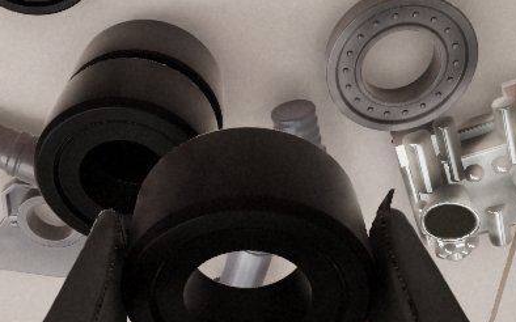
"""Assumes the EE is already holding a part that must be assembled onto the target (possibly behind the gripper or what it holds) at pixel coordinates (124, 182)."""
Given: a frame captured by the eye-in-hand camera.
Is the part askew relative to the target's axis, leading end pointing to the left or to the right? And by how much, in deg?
0.2 degrees right

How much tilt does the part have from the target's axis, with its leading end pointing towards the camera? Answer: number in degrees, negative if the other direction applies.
-0.3

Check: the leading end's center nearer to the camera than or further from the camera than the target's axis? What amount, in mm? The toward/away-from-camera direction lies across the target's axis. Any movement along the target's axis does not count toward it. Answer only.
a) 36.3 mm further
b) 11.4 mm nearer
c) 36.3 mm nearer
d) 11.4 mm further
b

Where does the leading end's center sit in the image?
(246, 219)

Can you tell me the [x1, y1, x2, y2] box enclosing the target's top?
[35, 102, 214, 249]

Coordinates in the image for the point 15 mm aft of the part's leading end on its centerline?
(247, 270)

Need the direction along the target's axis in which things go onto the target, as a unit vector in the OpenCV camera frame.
[0.03, -0.60, 0.80]

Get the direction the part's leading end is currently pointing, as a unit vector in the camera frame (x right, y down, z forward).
[0.04, -0.59, 0.81]

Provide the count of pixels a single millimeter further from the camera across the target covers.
3.3

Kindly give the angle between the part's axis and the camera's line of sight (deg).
39.4

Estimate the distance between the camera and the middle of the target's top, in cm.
14.9 cm

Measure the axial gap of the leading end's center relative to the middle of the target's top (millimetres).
22.4

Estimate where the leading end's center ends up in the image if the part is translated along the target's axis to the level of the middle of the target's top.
(244, 157)

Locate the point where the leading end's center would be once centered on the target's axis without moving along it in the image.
(109, 245)
